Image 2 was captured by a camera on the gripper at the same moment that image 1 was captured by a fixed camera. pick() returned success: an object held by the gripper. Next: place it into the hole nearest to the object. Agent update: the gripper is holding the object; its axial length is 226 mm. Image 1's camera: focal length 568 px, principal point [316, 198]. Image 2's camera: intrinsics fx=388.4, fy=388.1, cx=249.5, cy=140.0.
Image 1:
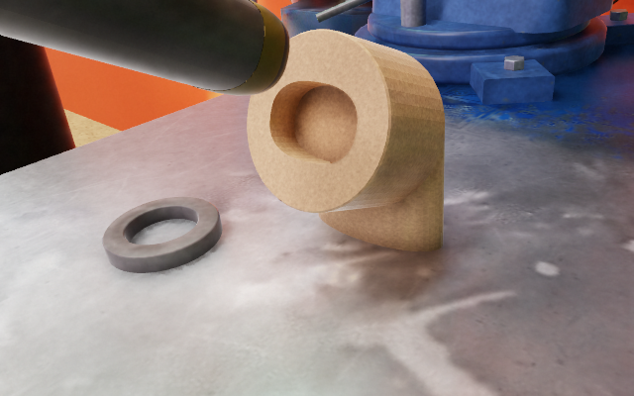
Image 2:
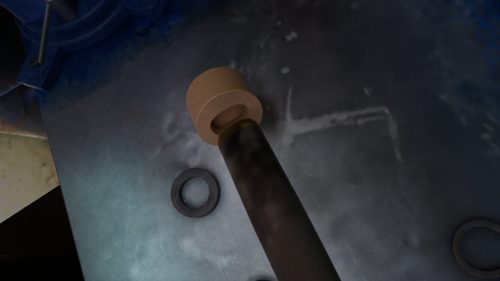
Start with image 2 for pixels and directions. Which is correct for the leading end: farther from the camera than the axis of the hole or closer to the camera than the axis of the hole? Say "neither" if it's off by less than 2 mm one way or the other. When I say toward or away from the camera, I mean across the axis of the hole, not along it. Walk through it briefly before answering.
Image 2: leading end at [237, 132], hole at [230, 120]
Image 1: leading end at [247, 54], hole at [310, 122]
Let g be the gap along the axis, d the offset away from image 2's camera, and s the offset to the right in image 2
s ≈ 0.2 mm
In image 2 it looks 9.7 mm out along the axis: 0.67 g + 0.74 d = 9.7
In image 1 it looks -14.6 mm across the axis (down is positive): 0.97 d + 0.23 s = -14.6
Solving: g = 31.2 mm, d = -15.1 mm
Answer: closer
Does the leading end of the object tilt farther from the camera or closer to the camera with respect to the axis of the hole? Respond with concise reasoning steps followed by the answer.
If it were straight, the object would be seen about 44° from end-on
It's seen about 39° from end-on
Its back end leans 44 - 39 = 5° closer to the camera, so its leading end points farther from the camera
Answer: farther
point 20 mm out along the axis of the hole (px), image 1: [263, 117]
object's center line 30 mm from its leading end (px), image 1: [142, 16]
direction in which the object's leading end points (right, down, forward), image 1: [0.58, 0.04, 0.81]
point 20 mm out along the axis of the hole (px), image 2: [238, 136]
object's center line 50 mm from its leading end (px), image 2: [262, 182]
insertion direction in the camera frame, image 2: [-0.34, -0.64, 0.69]
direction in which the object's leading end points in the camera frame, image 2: [-0.31, -0.58, 0.76]
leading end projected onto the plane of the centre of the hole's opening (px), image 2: [223, 106]
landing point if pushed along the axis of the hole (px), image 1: [325, 71]
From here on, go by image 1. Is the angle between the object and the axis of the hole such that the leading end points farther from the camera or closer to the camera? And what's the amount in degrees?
farther, 1°
